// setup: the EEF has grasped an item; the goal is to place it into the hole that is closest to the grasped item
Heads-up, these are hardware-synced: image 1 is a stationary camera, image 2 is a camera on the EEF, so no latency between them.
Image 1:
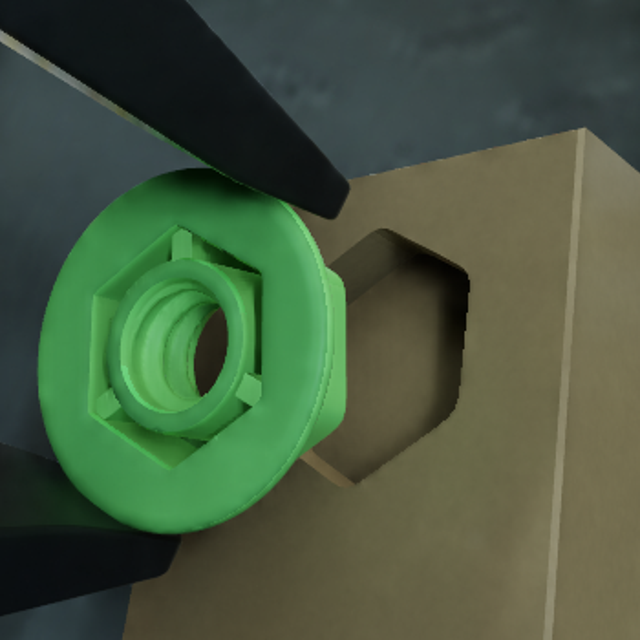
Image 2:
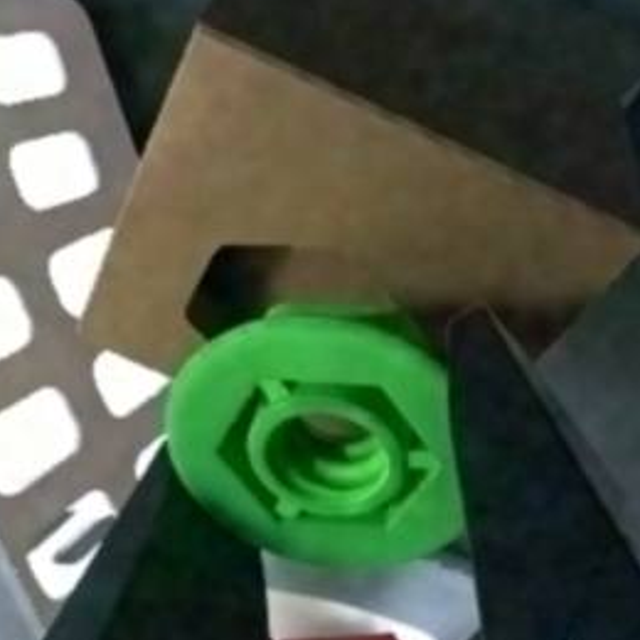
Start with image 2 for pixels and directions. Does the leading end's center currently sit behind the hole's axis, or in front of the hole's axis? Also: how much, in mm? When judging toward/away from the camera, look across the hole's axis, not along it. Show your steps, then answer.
Image 2: leading end at [344, 392], hole at [295, 322]
Image 1: leading end at [246, 359], hole at [363, 352]
Let g be the gap along the axis, d the offset away from image 2's camera, and s the offset to the right in image 2
s ≈ 7.3 mm
In image 2 it looks 6.6 mm out along the axis: 0.75 g + 0.66 d - 0.03 s = 6.6
In image 1 it looks 6.0 mm across the axis (down is positive): -0.73 d + 0.69 s = 6.0
Solving: g = 10.3 mm, d = -1.3 mm
Answer: In front, 1.3 mm

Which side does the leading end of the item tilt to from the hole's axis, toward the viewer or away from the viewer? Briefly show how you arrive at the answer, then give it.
If it were straight, the item would be seen about 53° from end-on
It's seen about 38° from end-on
Its tail end leans 53 - 38 = 15° toward the viewer, so its leading end points away from the viewer
Answer: Away

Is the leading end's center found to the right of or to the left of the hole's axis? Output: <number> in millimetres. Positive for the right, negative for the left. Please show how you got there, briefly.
Leading end at [344, 392], hole at [295, 322]
Gap along the axis ≈ 10.3 mm
Pushed straight in, it lands at [355, 326]
Its miss has a component of 60.3 px to the right
Scale that way ≈ 8.21 px/mm
Offset = 60.3 / 8.21 = 7.3 mm
Answer: 7.3

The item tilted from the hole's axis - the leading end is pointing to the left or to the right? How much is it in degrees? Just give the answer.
Right, 4 deg
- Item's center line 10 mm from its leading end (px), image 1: [185, 347]
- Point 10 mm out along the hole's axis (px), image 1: [302, 320]
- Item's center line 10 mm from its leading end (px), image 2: [329, 449]
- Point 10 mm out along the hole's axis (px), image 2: [280, 385]
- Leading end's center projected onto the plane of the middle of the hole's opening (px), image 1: [311, 389]
